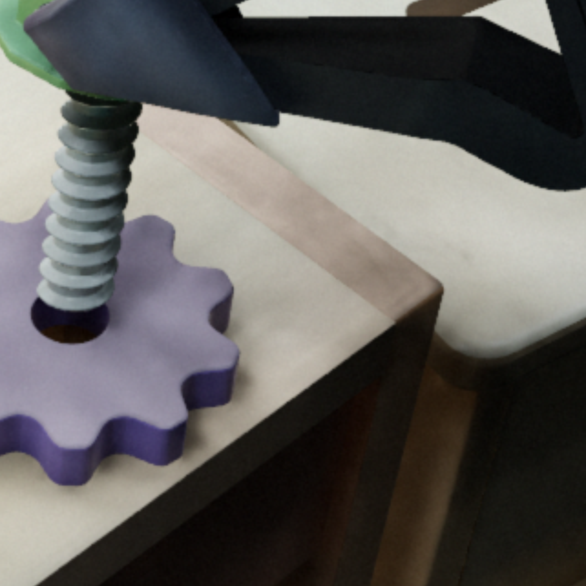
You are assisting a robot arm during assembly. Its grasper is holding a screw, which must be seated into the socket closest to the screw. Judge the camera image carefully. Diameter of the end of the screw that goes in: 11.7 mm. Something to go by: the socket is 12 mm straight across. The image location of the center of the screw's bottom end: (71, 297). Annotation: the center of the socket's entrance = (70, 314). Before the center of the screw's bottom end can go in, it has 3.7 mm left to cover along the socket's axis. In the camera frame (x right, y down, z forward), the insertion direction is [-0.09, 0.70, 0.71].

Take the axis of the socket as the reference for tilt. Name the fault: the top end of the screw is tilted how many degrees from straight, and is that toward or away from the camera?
11 degrees away from the camera
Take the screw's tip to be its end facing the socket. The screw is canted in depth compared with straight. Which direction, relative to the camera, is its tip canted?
Toward the camera
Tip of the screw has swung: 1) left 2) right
1
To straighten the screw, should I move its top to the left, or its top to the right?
Top to the left
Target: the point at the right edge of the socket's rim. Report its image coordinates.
(109, 317)
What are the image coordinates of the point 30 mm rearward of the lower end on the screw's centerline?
(95, 131)
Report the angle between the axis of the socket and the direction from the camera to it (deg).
43°
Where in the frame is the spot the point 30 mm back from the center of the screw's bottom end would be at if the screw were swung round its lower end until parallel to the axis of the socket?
(83, 154)
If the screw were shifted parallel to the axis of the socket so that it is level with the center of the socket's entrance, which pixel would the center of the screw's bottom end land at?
(70, 314)
